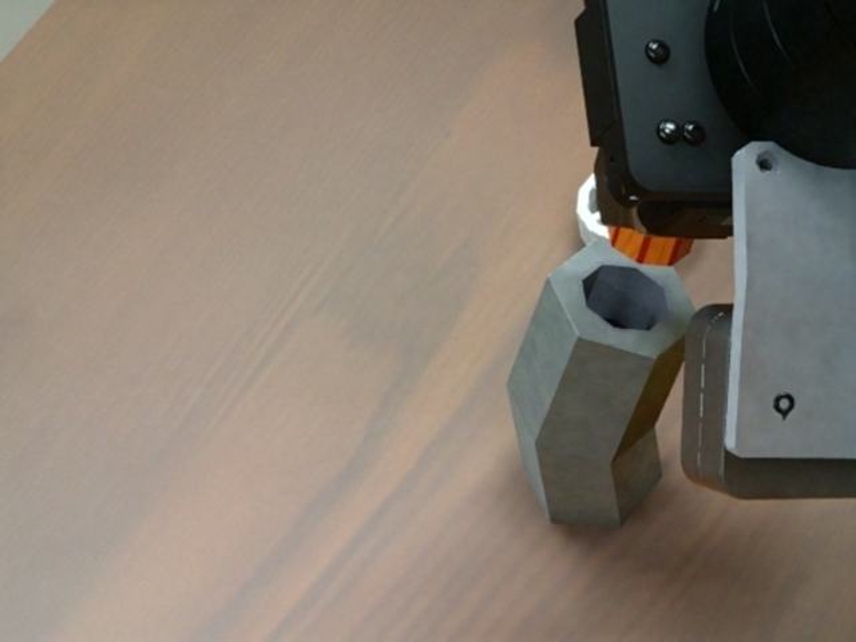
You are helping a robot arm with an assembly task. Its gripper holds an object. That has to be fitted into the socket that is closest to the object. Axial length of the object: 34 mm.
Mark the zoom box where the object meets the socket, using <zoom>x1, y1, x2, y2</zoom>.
<zoom>530, 190, 760, 420</zoom>
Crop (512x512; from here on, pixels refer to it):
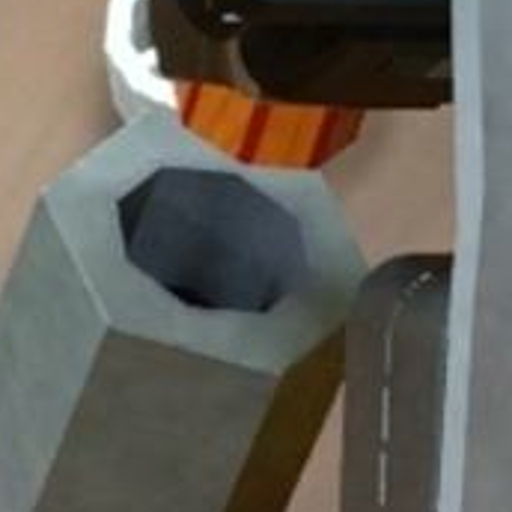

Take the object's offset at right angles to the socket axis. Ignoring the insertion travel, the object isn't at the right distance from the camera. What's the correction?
Bring it closer to the camera.

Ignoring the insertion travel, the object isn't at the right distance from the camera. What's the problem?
It's too far from the camera.

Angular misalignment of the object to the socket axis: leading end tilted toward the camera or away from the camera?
toward
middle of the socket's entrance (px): (213,239)
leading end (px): (261,110)

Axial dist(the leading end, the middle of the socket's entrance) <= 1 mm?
no
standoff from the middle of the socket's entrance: 19.9 mm
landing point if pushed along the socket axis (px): (213,227)
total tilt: 6.5°
